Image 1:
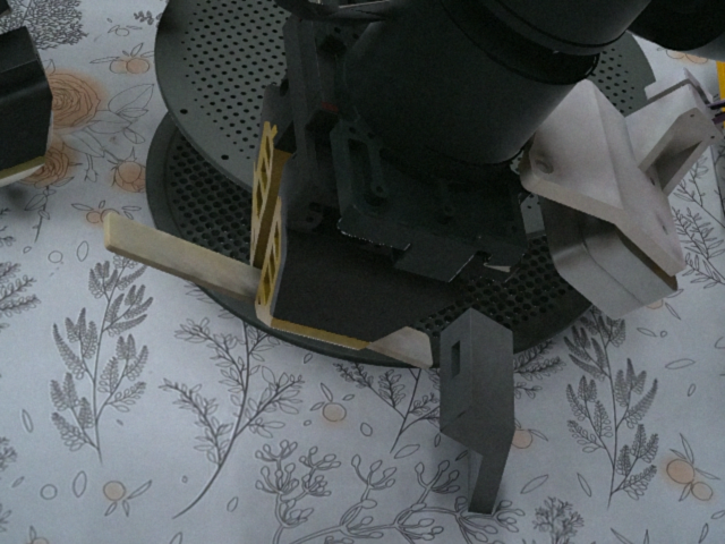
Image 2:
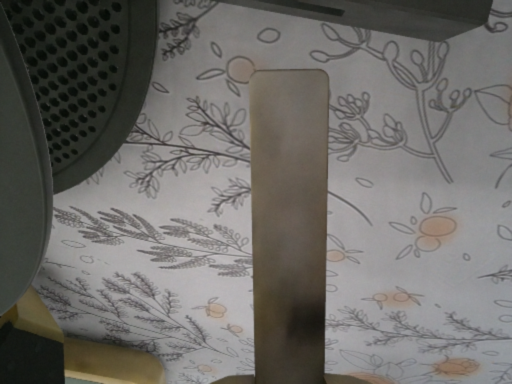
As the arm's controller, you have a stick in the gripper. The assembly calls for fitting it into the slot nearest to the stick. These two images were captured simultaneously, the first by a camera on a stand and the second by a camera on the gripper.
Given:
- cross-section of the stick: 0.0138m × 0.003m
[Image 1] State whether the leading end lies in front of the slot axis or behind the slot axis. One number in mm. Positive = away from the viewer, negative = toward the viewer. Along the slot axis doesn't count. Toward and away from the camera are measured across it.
1.0
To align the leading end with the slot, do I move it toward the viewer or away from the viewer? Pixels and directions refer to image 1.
Toward
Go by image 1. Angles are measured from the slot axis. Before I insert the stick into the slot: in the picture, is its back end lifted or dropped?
Dropped
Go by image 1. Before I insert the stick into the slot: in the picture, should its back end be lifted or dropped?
Lifted
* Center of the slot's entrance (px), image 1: (455, 359)
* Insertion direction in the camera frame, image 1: [0.79, 0.46, 0.41]
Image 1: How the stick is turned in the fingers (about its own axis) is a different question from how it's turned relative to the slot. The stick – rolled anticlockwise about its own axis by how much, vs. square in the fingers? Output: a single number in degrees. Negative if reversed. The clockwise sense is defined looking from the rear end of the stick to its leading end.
-1
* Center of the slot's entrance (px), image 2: (295, 4)
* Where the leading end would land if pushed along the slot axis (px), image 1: (450, 365)
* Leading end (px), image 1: (428, 352)
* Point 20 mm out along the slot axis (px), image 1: (410, 333)
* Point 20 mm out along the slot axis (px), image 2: (272, 127)
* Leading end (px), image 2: (288, 69)
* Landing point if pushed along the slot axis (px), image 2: (300, 9)
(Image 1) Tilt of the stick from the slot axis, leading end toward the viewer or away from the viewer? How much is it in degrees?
Away, 9°
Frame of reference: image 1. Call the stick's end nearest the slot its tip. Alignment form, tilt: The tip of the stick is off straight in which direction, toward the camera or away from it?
The tip is off straight by 9° away from the camera.
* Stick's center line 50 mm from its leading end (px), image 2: (289, 334)
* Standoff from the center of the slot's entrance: 9.9 mm
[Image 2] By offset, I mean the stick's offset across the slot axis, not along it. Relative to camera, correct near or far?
Near
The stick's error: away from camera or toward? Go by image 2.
Away from the camera.
